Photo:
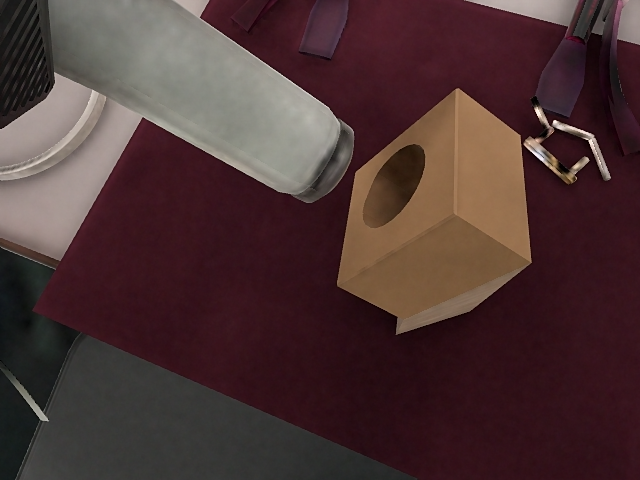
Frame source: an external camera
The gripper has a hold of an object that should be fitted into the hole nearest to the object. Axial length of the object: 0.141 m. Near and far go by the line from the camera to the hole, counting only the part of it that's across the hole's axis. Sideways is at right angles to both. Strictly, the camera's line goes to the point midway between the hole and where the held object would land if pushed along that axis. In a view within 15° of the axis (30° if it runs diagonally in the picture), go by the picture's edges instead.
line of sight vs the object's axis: 69.9 degrees
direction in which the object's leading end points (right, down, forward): [0.81, 0.44, 0.38]
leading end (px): [334, 169]
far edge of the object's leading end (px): [324, 162]
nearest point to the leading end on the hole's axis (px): [345, 156]
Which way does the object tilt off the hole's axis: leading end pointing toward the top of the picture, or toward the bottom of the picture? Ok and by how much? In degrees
down, 0.5 degrees
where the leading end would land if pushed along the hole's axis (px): [380, 197]
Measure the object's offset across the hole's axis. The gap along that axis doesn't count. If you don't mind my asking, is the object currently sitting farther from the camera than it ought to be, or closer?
farther
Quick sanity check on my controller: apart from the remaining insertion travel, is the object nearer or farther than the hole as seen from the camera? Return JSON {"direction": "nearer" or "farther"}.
{"direction": "farther"}
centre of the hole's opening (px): [392, 185]
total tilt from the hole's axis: 0.5 degrees
